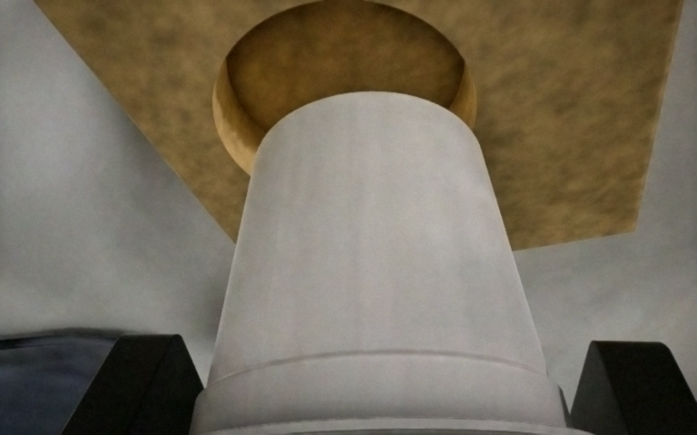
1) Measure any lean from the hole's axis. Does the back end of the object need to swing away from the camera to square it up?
No
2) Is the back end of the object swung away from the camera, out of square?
Yes
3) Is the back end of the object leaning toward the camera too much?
No
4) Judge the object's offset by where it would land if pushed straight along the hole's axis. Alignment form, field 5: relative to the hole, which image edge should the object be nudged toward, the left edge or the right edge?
Left edge
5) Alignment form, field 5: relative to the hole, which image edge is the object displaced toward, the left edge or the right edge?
Right edge
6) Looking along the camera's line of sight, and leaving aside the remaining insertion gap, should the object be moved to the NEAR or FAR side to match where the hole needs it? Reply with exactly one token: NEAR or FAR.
NEAR
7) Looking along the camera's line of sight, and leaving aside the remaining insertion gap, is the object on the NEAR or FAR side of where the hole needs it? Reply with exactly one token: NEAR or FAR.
FAR
